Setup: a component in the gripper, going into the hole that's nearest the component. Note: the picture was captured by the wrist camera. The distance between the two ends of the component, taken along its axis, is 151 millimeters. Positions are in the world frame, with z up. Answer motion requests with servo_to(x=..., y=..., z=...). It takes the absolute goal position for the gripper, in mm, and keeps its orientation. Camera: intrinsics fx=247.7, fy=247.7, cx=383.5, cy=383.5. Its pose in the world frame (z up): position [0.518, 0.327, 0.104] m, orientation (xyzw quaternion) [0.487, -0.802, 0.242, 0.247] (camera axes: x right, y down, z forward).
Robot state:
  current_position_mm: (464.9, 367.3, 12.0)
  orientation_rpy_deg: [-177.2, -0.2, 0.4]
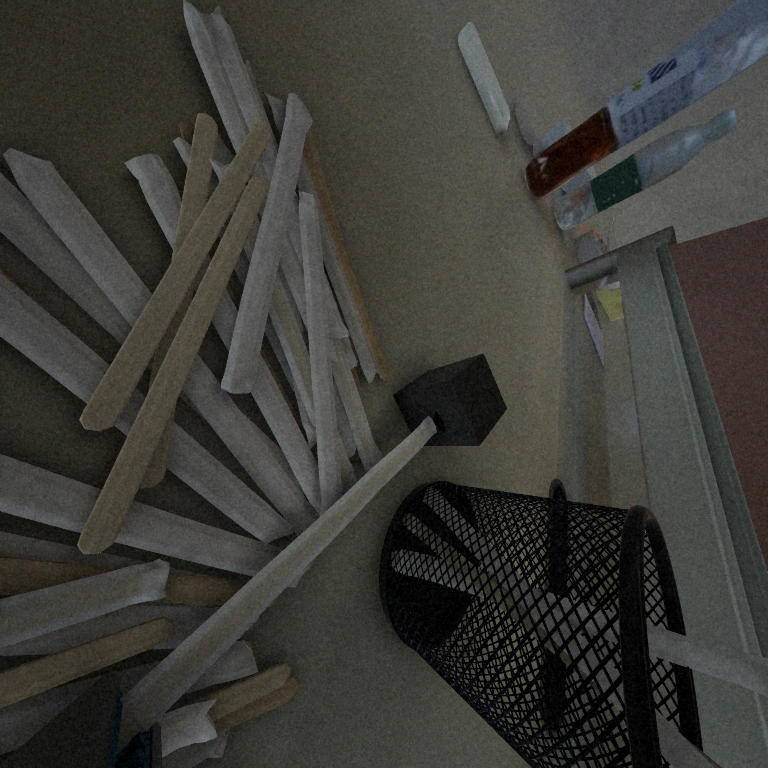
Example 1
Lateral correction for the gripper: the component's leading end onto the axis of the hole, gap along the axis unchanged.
servo_to(x=465.0, y=367.3, z=15.8)
